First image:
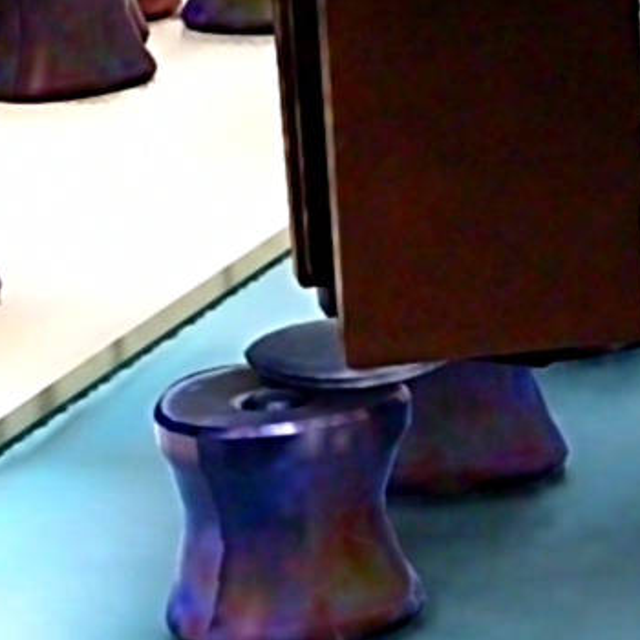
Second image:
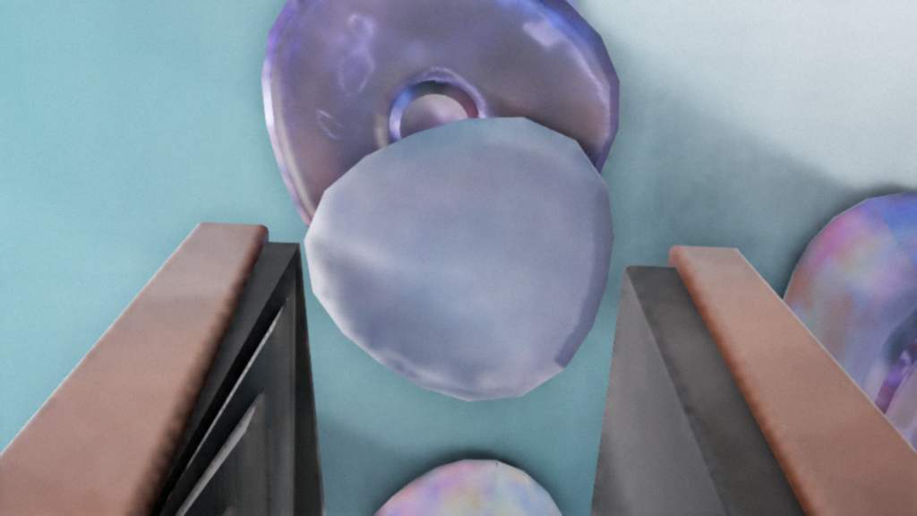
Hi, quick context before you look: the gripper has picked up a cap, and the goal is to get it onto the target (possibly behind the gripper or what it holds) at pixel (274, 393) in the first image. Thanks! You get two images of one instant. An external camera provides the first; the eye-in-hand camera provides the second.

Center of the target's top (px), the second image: (434, 130)

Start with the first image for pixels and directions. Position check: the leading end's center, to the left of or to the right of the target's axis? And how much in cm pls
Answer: Right, 0.77 cm

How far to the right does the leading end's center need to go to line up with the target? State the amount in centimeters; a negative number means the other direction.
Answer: -0.77

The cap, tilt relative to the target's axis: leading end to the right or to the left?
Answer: Right

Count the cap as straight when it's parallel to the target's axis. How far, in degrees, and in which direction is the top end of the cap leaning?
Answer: 2° to the left
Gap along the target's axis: 0.19 cm
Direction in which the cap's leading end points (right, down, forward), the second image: [-0.02, -0.38, 0.93]
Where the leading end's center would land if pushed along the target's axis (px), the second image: (465, 246)

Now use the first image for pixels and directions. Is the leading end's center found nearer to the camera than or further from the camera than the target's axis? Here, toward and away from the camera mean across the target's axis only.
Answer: Further

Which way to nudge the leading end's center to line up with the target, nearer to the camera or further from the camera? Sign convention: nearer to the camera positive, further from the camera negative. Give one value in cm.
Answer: 0.35
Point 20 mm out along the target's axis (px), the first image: (259, 175)
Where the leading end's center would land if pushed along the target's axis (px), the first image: (359, 377)
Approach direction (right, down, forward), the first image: [0.08, 0.96, 0.27]
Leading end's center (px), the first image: (357, 357)
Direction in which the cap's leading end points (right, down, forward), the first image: [0.11, 0.96, 0.27]
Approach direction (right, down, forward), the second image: [-0.02, -0.41, 0.91]
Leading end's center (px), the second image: (466, 258)
